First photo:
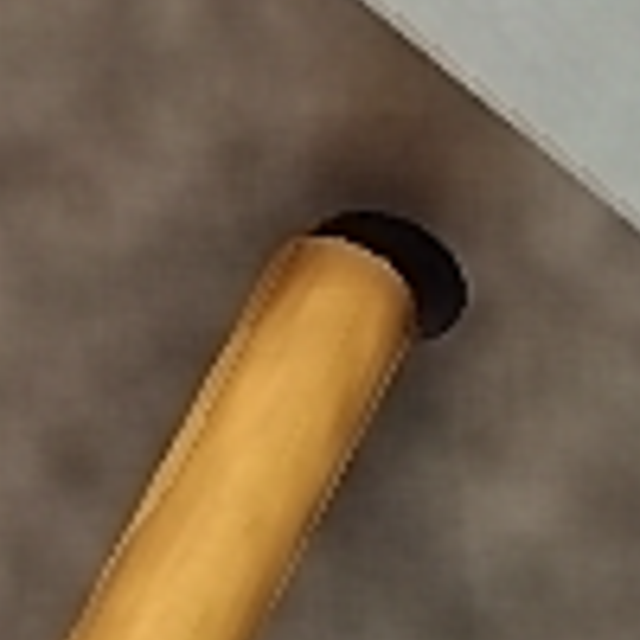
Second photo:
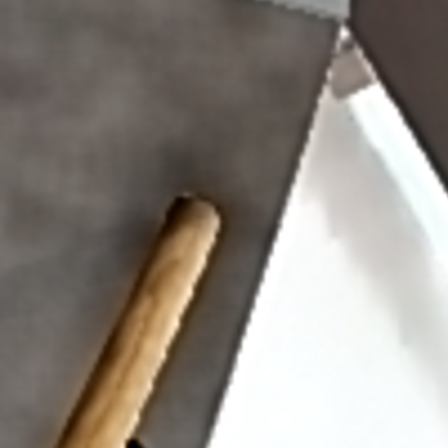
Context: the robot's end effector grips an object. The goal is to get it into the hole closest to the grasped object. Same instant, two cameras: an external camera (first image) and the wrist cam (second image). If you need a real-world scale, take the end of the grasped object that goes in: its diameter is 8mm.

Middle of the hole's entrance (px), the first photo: [383, 277]
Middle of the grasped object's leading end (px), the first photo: [351, 278]
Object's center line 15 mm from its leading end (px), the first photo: [243, 485]
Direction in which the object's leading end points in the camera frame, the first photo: [0.40, -0.68, 0.62]
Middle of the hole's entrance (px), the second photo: [193, 219]
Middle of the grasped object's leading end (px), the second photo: [195, 216]
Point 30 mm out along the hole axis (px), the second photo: [170, 316]
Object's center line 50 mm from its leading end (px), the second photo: [122, 377]
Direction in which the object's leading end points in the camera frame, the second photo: [0.32, -0.52, 0.79]
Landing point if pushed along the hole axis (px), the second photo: [196, 211]
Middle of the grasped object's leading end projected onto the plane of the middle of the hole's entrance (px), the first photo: [361, 256]

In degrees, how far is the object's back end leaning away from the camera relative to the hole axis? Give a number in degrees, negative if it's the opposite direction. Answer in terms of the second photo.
-1

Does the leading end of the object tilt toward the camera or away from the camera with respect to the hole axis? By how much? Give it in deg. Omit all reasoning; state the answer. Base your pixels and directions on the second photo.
Away, 1 deg

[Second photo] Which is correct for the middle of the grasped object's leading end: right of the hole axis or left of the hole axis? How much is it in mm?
0 mm

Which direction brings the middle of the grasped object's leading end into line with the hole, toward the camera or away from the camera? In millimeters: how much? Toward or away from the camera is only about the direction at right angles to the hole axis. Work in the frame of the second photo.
Away, 2 mm

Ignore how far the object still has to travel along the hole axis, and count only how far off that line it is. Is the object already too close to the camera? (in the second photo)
Yes
